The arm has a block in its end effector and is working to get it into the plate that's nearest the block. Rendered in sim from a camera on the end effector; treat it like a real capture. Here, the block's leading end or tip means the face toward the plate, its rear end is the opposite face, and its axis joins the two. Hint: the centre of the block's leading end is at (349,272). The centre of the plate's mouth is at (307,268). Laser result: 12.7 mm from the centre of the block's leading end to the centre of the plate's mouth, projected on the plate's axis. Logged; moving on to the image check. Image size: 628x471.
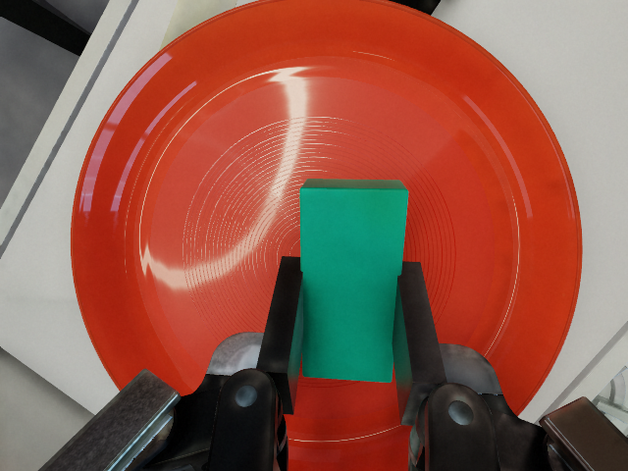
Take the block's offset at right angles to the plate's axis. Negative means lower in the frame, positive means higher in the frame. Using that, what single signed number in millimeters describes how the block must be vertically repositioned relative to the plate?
-1.7 mm
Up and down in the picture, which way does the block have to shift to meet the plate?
Down
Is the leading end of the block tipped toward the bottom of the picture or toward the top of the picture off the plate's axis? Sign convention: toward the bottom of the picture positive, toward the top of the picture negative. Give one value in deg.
-12.7
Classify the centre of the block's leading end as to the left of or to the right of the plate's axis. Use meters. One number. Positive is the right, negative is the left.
0.0151
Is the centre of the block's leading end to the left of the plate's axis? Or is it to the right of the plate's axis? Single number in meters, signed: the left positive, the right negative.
-0.0151
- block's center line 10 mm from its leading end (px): (349,287)
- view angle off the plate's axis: 13.5 degrees
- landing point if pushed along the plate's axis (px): (349,265)
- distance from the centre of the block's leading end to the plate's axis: 0.0152 m
